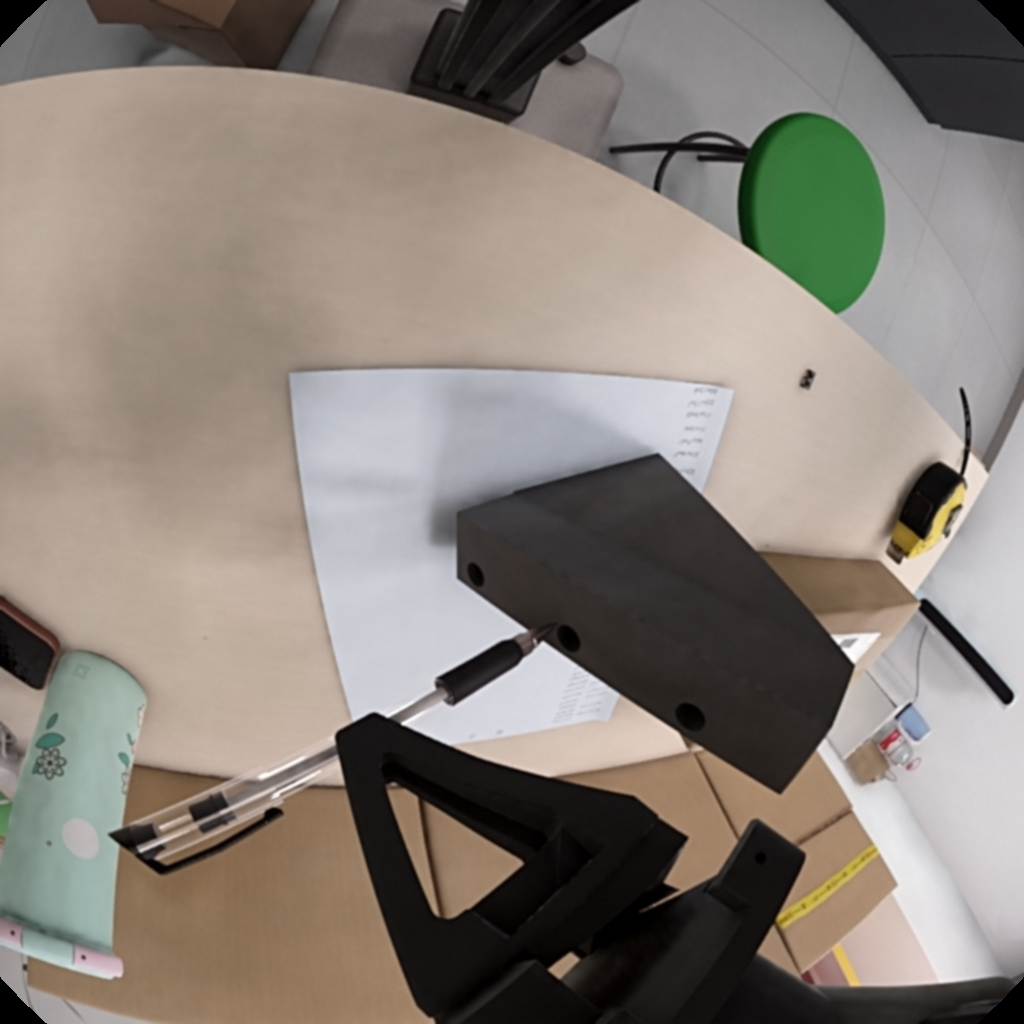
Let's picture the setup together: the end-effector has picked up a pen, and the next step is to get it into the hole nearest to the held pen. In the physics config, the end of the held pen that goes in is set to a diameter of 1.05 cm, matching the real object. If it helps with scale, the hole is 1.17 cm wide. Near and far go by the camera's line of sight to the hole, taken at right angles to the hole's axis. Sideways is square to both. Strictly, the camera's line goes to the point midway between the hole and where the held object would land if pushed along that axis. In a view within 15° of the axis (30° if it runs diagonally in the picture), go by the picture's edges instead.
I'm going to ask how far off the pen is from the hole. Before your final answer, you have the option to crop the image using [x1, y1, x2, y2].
[480, 560, 610, 690]
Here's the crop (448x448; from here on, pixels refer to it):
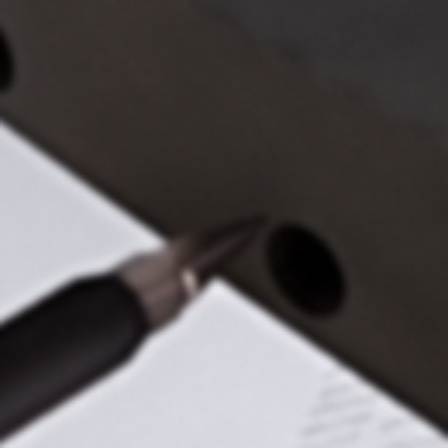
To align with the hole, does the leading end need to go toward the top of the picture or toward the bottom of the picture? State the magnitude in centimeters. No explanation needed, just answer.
0.73 cm down
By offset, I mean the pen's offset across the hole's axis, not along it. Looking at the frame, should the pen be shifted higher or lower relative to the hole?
Lower
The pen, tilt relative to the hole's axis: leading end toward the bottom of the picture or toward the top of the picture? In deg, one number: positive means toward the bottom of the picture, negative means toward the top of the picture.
-1
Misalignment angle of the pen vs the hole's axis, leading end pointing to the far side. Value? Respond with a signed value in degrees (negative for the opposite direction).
0
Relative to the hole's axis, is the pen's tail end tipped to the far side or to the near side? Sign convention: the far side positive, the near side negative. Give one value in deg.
0
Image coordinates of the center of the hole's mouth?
(305, 271)
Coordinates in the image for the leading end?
(264, 217)
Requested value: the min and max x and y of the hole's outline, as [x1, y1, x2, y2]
[264, 222, 346, 319]
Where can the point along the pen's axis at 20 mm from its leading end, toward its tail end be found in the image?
(134, 300)
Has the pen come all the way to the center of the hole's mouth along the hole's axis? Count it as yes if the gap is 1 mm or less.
Yes
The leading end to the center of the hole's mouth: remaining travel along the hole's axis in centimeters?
0.04 cm
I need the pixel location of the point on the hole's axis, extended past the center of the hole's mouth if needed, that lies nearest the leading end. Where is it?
(302, 273)
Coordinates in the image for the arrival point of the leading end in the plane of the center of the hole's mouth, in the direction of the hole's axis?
(267, 216)
